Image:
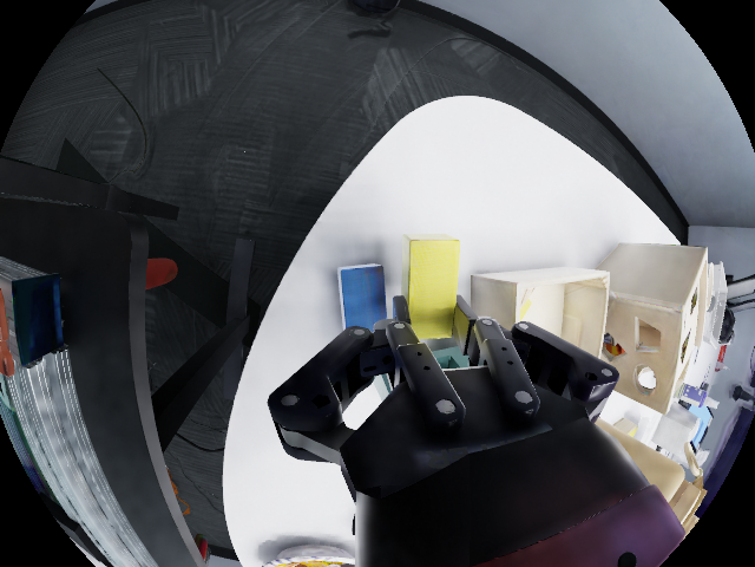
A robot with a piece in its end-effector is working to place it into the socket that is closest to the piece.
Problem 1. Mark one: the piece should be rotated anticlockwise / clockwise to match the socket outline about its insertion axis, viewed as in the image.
anticlockwise

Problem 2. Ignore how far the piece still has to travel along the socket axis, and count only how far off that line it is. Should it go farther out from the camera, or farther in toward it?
Farther in toward the camera, 3.0 mm.

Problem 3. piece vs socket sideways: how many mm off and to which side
12.7 mm, left

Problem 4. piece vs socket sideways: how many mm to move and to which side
12.7 mm, right

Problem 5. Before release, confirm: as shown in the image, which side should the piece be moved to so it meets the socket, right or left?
Right

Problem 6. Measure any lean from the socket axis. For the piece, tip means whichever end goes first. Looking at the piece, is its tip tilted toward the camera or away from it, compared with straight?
toward

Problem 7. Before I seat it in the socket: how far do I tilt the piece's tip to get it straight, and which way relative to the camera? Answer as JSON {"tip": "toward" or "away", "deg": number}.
{"tip": "away", "deg": 4}
